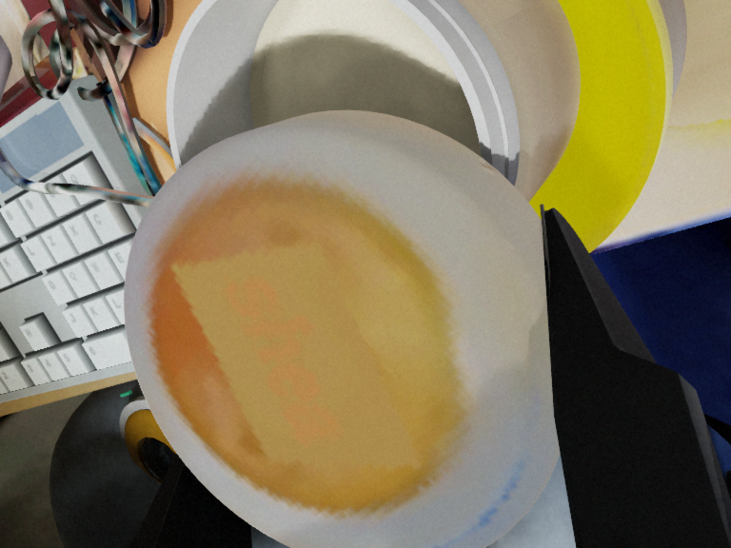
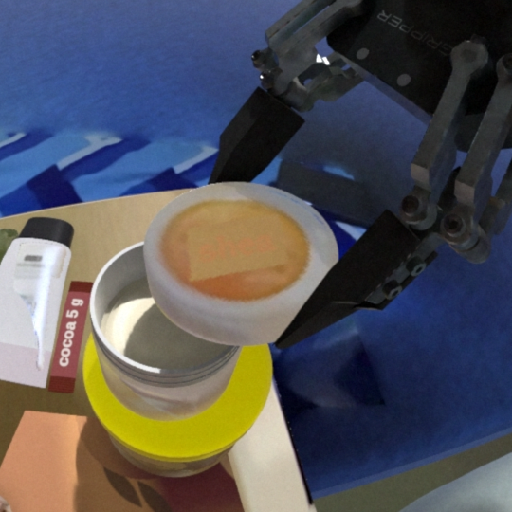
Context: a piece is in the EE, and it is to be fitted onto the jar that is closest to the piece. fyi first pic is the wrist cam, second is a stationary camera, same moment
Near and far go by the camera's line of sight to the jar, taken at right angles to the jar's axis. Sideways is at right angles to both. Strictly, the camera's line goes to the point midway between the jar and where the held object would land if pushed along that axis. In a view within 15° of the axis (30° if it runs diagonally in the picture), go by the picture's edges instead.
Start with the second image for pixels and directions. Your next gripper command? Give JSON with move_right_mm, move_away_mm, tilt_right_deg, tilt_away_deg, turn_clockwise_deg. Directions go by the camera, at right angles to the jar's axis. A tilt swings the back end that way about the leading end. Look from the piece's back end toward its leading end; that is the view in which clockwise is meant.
{"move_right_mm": -24.0, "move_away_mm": -11.1, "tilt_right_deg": 7, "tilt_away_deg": -5, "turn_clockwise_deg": 0}
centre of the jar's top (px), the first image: (313, 161)
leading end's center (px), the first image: (359, 328)
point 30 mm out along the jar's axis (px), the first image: (197, 231)
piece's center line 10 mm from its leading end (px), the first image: (332, 355)
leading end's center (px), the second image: (239, 269)
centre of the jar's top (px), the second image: (170, 299)
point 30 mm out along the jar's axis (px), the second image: (173, 250)
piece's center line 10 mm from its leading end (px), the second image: (241, 250)
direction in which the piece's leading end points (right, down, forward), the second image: [-0.01, 0.53, 0.85]
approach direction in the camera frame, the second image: [-0.12, 0.44, 0.89]
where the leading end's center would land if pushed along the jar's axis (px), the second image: (235, 286)
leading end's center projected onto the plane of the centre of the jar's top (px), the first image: (390, 295)
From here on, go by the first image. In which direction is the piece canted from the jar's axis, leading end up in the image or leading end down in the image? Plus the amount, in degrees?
2° down
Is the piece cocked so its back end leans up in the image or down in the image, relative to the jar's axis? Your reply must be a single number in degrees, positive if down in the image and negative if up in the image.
-2
